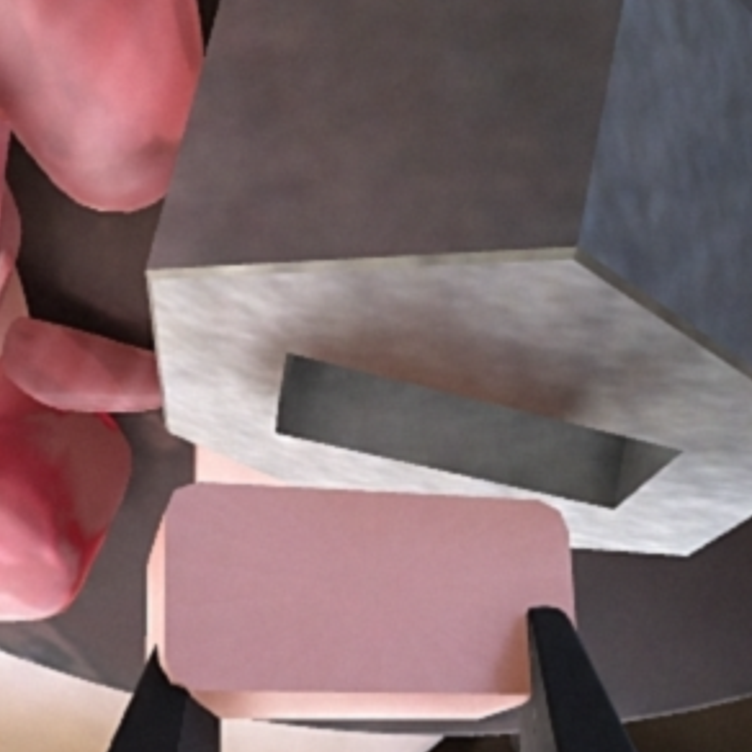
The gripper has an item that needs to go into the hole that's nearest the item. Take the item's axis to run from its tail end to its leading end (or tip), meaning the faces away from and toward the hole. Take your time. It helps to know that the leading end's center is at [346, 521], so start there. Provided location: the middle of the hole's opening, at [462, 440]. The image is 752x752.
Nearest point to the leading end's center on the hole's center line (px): [440, 548]
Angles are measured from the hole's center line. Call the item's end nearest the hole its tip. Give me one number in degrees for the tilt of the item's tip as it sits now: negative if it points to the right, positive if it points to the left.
+14°
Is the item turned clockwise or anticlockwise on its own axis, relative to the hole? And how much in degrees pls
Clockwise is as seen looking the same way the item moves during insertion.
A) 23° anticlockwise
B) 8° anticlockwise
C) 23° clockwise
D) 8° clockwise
D
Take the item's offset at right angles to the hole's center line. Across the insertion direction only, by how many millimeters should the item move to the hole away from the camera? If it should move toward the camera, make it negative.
+2.3 mm
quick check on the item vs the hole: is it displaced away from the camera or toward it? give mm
toward the camera, 2.3 mm
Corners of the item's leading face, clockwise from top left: [170, 480], [563, 499], [484, 554], [151, 542]
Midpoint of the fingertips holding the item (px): [364, 642]
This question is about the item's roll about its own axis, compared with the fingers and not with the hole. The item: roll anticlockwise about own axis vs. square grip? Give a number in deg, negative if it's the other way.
-17
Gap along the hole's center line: 12.1 mm
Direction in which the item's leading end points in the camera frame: [-0.02, -0.98, 0.20]
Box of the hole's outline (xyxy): [274, 352, 686, 513]
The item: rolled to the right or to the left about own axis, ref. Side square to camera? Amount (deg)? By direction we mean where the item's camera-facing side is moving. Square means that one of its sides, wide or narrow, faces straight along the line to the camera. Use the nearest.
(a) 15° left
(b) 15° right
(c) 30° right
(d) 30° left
b
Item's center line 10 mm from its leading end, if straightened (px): [326, 615]
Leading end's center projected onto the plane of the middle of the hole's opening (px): [371, 413]
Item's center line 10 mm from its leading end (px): [349, 617]
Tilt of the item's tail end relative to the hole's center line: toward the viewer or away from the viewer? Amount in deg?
1° away
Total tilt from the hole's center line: 14°
